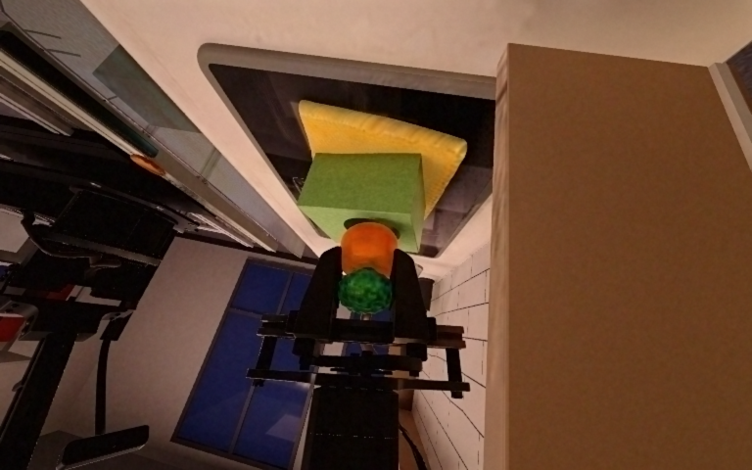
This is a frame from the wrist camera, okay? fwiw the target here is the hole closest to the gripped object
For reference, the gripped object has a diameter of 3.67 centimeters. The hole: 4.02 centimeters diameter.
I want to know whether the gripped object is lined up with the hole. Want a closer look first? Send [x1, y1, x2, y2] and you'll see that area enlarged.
[260, 170, 450, 360]
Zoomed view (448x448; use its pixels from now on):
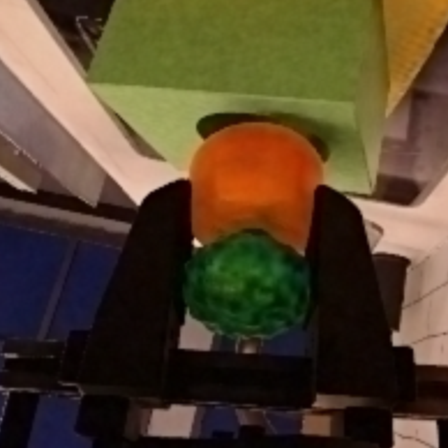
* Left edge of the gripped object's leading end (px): (197, 152)
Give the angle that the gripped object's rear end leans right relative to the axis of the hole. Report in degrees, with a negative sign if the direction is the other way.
+7
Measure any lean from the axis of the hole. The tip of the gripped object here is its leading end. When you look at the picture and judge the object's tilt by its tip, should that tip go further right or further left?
The tip should go further right.
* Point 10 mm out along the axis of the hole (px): (255, 174)
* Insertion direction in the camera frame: [0.21, -0.91, 0.35]
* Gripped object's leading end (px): (258, 161)
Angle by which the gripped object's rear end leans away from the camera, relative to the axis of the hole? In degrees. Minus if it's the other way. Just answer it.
-21
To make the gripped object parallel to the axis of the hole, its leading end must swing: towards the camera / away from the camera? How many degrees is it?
Towards, 21 degrees
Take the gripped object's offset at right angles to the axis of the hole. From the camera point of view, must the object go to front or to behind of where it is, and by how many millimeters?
To behind, 7.2 mm
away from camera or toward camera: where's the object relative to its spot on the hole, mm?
toward camera, 7.2 mm
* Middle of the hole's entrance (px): (262, 143)
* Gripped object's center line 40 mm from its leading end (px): (249, 293)
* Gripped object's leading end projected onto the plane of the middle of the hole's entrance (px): (264, 134)
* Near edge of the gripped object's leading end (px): (264, 119)
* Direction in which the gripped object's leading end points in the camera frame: [0.03, -0.76, 0.65]
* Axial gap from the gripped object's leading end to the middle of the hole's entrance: 8.2 mm
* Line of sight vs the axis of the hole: 69 degrees
